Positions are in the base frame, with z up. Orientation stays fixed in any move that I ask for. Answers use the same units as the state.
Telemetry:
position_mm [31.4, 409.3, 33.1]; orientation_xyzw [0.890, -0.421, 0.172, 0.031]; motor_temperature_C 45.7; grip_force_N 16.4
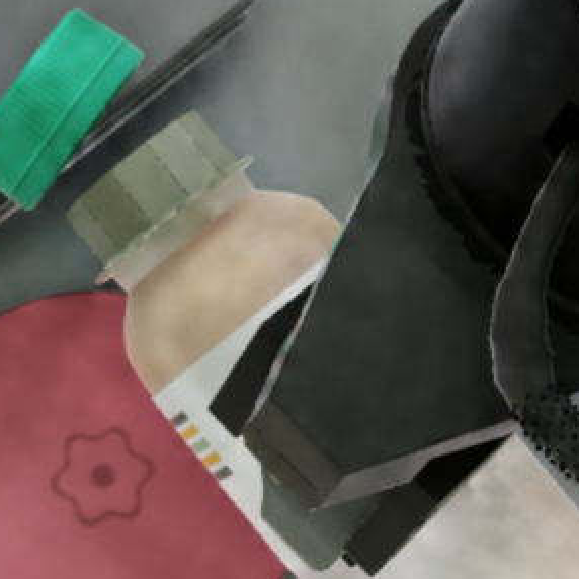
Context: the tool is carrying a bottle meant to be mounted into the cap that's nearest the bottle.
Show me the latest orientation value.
[0.890, -0.421, 0.172, 0.031]
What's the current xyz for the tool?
[31.4, 409.3, 33.1]
